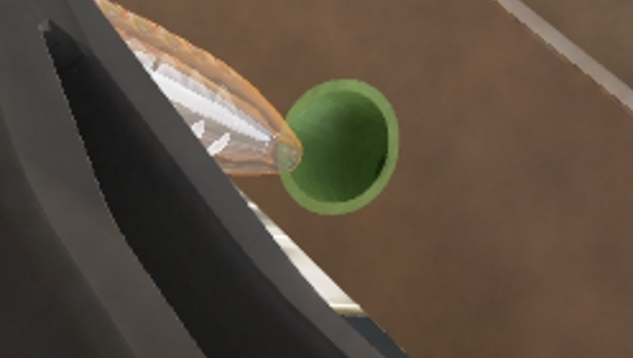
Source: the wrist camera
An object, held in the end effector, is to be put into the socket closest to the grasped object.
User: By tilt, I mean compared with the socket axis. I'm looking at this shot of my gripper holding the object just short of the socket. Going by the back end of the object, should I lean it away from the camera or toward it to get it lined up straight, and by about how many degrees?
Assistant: Away from the camera, 4.5°

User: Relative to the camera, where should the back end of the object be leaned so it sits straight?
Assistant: Away from the camera

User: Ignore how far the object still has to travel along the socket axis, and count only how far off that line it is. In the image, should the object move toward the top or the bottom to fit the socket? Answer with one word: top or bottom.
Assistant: top

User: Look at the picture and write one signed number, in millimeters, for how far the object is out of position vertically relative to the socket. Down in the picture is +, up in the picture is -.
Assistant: +2.4 mm

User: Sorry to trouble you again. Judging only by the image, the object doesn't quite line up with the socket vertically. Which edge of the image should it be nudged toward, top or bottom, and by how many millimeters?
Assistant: Top, 2.4 mm

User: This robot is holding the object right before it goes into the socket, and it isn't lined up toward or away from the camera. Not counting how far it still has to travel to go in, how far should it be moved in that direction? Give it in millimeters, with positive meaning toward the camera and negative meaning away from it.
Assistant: +0.6 mm

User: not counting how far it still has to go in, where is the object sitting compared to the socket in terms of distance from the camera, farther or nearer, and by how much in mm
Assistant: farther, 0.6 mm

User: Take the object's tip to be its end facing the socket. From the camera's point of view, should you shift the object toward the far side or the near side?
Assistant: The near side
